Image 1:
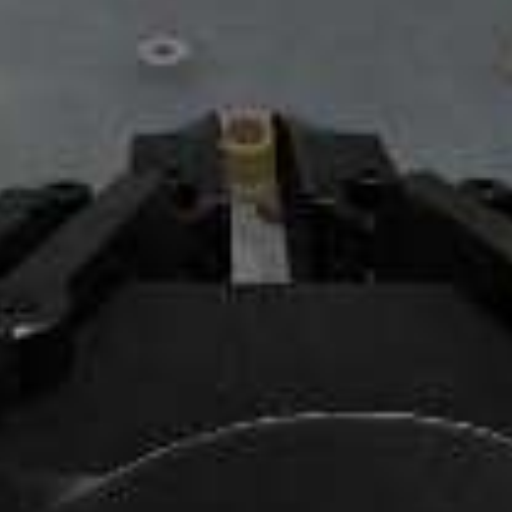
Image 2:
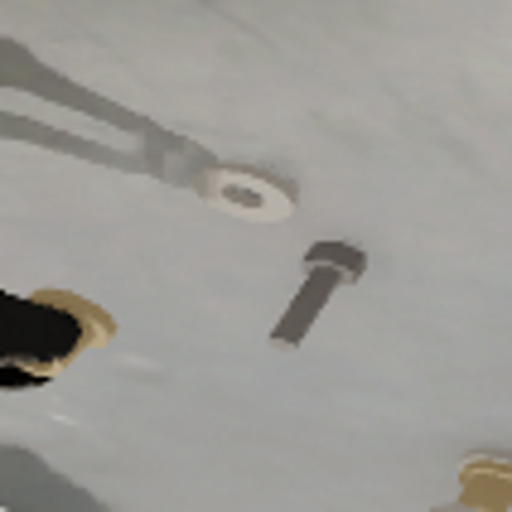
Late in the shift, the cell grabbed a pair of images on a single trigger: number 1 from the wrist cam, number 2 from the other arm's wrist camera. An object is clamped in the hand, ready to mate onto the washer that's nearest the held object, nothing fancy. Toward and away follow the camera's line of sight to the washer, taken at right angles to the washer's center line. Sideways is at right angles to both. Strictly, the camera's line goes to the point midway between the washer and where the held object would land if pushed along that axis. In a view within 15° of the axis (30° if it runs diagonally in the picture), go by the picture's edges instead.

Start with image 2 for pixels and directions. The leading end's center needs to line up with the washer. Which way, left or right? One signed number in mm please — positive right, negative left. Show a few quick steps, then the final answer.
Leading end at [73, 313], washer at [242, 196]
Gap along the axis ≈ 26.5 mm
Pushed straight on, it lands at [172, 183]
Its miss has a component of 66.6 px left
Scale that way ≈ 6.57 px/mm
Offset = 66.6 / 6.57 = 10.1 mm
=> 10.1
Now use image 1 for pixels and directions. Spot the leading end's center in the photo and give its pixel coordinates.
[244, 174]
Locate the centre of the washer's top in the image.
[216, 266]
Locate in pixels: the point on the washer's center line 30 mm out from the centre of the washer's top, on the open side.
[219, 120]
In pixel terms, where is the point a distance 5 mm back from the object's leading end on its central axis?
[245, 150]
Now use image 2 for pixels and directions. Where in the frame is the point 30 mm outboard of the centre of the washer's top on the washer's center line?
[135, 344]
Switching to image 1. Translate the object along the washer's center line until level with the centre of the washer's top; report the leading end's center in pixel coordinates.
[241, 307]
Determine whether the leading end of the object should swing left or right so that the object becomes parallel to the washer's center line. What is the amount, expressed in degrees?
Left, 1 deg
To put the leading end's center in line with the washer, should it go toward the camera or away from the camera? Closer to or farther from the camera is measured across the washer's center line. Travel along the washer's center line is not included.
Away
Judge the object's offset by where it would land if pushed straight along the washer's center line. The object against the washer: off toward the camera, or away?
toward the camera
